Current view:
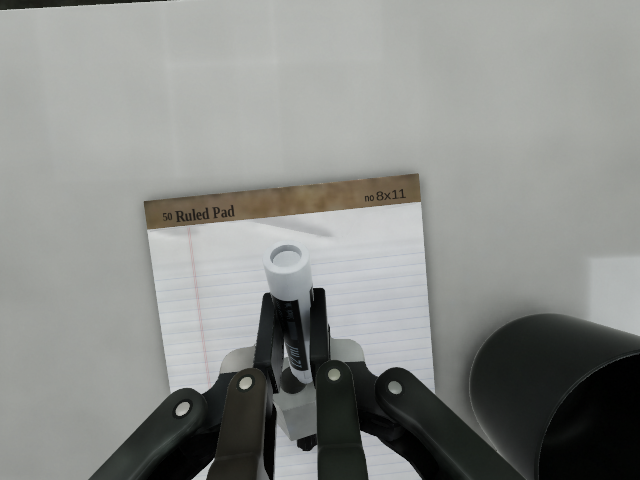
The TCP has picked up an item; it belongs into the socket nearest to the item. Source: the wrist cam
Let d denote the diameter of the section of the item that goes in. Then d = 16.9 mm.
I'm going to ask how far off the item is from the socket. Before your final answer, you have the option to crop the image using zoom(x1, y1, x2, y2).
zoom(250, 290, 380, 420)
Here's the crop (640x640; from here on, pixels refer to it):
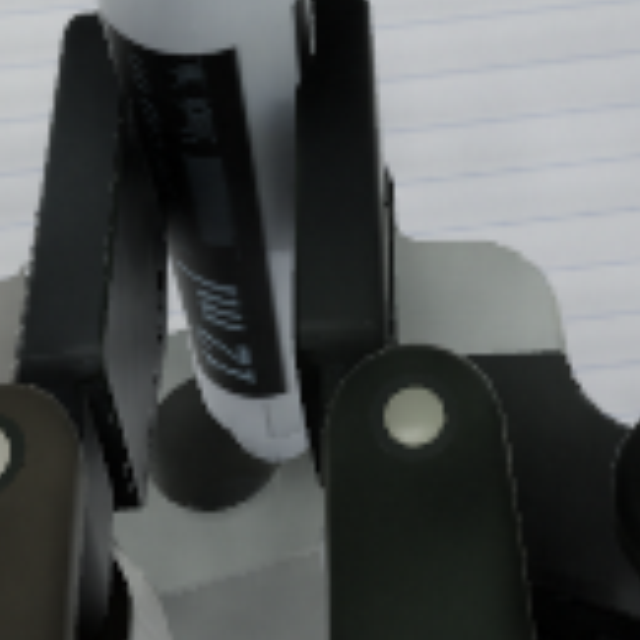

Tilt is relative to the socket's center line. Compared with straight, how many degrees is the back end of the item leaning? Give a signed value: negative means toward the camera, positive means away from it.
-8°

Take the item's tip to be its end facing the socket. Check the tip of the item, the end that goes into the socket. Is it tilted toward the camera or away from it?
Away from it

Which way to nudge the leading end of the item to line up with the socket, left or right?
Left

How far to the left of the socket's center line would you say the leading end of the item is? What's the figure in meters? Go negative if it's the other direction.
-0.0083

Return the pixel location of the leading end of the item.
(277, 410)

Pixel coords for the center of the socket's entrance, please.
(214, 438)

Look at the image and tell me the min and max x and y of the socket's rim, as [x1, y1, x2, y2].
[143, 371, 286, 511]

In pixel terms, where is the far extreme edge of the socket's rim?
(203, 373)

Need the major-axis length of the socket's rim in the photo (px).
149

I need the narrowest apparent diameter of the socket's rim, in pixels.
133

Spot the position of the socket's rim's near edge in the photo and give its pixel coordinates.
(227, 508)

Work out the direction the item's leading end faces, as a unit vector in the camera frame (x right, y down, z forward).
[0.04, 0.74, 0.67]

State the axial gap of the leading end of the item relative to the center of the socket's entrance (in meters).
0.0035

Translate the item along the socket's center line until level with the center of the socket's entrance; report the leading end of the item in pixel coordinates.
(279, 425)

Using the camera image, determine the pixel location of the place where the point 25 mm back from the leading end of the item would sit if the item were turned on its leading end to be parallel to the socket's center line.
(257, 291)
